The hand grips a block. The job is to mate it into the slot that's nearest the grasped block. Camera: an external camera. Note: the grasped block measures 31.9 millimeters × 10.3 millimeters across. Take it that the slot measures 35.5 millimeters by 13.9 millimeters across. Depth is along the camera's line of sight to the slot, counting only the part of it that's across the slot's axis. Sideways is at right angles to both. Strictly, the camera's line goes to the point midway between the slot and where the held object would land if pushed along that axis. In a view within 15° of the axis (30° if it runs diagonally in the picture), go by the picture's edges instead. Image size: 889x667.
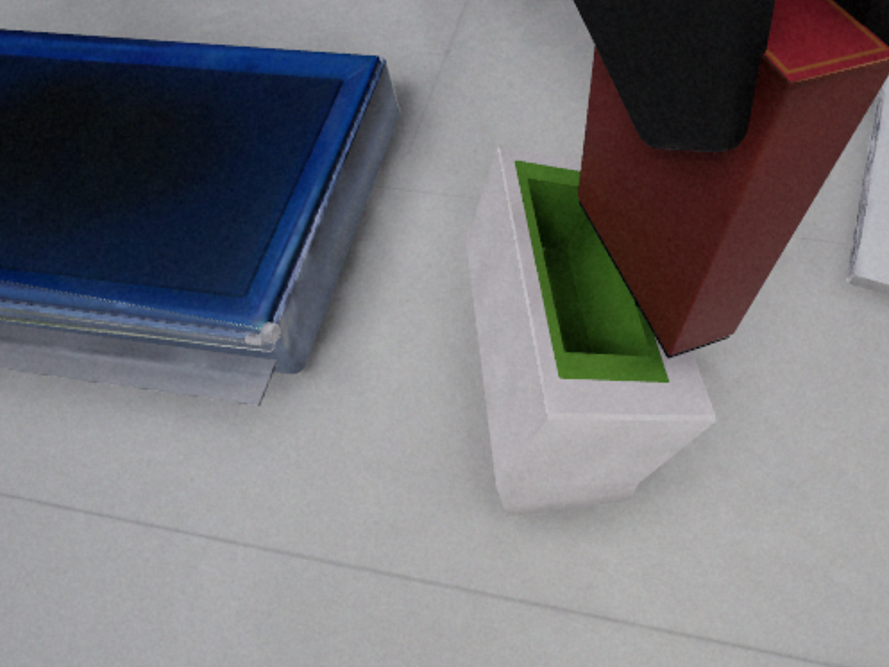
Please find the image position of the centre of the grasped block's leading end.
(648, 265)
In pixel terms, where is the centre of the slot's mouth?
(584, 260)
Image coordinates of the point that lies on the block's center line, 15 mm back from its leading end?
(669, 194)
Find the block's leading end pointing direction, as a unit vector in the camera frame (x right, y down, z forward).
[-0.01, 0.52, 0.86]
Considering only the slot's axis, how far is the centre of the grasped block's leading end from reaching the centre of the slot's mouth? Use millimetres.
4.7 mm
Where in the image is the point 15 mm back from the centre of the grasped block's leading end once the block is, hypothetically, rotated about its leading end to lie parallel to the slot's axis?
(701, 191)
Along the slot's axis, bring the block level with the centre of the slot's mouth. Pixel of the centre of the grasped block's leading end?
(634, 284)
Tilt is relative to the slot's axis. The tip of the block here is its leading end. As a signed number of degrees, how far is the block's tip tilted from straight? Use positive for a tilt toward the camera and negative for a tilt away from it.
-13°
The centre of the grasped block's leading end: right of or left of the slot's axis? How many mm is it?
8.7 mm right
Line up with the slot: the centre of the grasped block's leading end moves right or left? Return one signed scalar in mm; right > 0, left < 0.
-8.7
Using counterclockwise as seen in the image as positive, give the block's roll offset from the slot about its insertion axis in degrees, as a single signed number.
12
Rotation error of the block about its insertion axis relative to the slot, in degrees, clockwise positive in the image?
-12
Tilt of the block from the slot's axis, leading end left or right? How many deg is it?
13° right
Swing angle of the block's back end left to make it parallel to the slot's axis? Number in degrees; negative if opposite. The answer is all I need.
-13
